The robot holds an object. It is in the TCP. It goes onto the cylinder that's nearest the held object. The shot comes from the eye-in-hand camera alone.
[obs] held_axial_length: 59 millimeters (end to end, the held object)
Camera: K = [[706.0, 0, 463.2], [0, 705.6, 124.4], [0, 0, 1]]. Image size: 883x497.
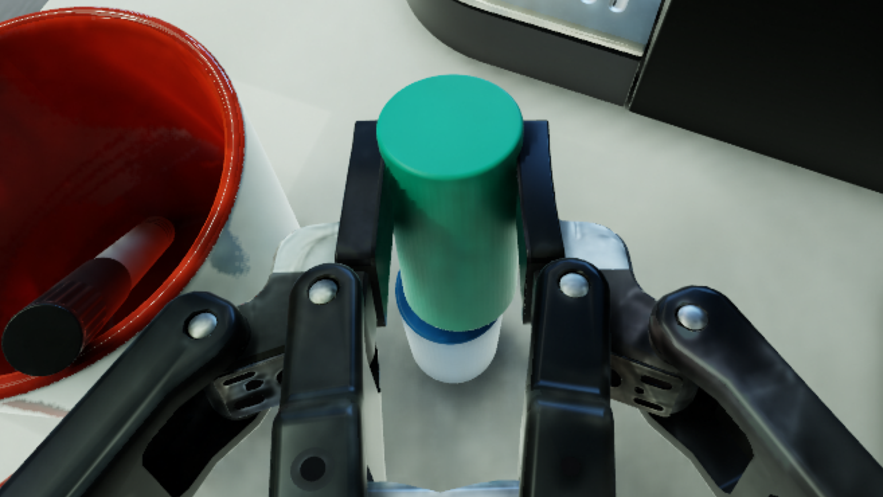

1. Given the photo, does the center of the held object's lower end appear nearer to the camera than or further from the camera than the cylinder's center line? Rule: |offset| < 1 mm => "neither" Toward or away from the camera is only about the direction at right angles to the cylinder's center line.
neither
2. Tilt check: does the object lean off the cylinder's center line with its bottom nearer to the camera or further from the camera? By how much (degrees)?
Nearer, 15°
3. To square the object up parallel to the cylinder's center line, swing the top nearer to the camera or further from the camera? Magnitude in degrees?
Nearer, 15°
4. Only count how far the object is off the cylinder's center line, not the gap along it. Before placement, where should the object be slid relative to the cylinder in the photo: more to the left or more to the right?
It should be slid more to the left.
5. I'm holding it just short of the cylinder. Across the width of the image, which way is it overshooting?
To the right.
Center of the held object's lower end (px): (460, 280)
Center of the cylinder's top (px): (450, 286)
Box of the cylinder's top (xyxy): [395, 233, 506, 344]
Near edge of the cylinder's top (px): (453, 344)
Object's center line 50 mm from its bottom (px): (451, 151)
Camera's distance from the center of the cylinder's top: 19.1 cm
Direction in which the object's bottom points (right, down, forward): [0.03, 0.69, 0.72]
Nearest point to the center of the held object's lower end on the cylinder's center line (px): (450, 282)
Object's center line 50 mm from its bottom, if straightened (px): (457, 205)
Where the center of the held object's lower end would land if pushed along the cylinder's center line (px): (460, 285)
